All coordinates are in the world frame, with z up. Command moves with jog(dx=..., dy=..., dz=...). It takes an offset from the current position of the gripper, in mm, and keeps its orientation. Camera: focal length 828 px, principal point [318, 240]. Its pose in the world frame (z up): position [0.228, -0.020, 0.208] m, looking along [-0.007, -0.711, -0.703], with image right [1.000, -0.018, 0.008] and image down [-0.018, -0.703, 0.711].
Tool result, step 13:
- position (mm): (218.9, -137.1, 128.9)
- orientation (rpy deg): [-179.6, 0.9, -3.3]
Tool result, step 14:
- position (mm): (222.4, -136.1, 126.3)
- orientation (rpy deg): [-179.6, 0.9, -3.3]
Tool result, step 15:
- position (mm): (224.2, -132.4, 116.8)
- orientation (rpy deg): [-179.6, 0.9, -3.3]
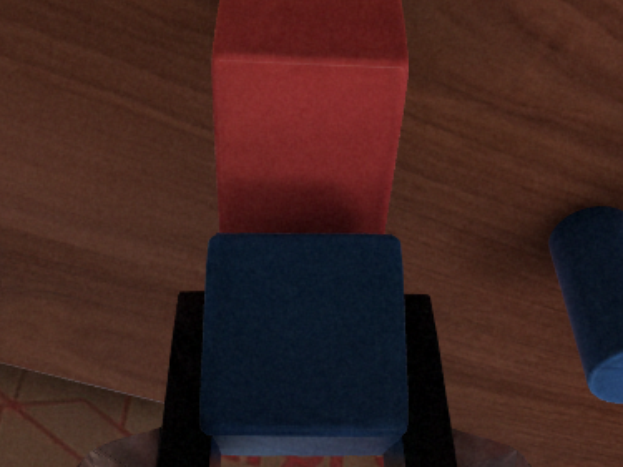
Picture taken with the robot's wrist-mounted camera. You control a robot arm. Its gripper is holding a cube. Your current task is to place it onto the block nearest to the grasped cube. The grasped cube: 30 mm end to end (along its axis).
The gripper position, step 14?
(222.4, -136.1, 126.3)
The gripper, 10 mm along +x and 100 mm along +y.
jog(dx=10.0, dy=100.0, dz=0.0)
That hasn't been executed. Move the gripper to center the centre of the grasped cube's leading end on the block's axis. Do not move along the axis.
jog(dx=0.0, dy=4.3, dz=0.0)
